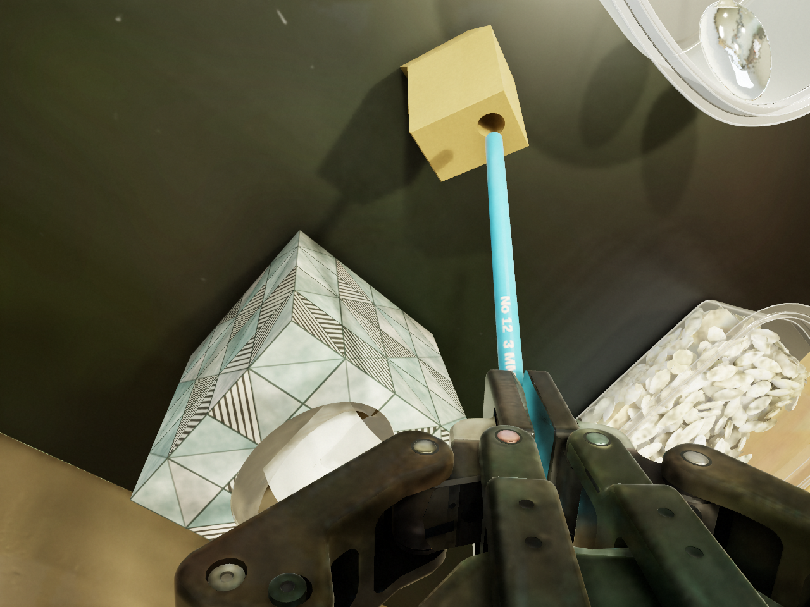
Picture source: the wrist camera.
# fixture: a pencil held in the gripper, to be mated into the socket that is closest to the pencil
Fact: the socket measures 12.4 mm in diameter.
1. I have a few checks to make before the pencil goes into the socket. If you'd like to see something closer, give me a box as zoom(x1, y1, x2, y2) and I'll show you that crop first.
zoom(390, 70, 530, 210)
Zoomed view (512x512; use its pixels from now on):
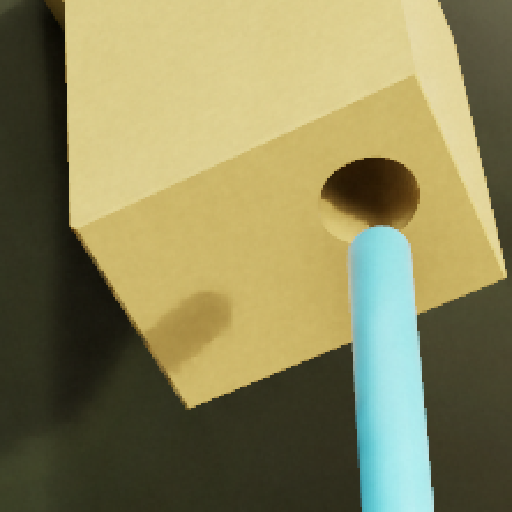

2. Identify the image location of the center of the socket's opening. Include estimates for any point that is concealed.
[368, 201]

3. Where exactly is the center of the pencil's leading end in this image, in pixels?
[378, 248]

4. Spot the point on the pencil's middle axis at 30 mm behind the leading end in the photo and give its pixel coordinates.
[391, 422]

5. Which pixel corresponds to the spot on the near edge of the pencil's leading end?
[373, 222]

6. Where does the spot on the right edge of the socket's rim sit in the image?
[419, 189]

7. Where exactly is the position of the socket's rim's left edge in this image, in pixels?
[318, 212]

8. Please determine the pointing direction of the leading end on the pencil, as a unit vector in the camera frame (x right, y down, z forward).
[0.05, -0.80, 0.60]

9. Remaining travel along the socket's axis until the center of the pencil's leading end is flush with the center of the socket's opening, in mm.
15 mm

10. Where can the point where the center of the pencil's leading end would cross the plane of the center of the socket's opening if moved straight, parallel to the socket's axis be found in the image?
[365, 172]

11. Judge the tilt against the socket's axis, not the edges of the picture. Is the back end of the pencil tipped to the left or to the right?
left

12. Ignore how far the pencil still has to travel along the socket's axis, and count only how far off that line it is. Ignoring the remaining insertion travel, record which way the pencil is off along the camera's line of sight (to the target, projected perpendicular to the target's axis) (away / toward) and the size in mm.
Toward, 4 mm

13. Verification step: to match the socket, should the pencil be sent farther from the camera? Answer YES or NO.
YES

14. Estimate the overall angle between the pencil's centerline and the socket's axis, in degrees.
3°
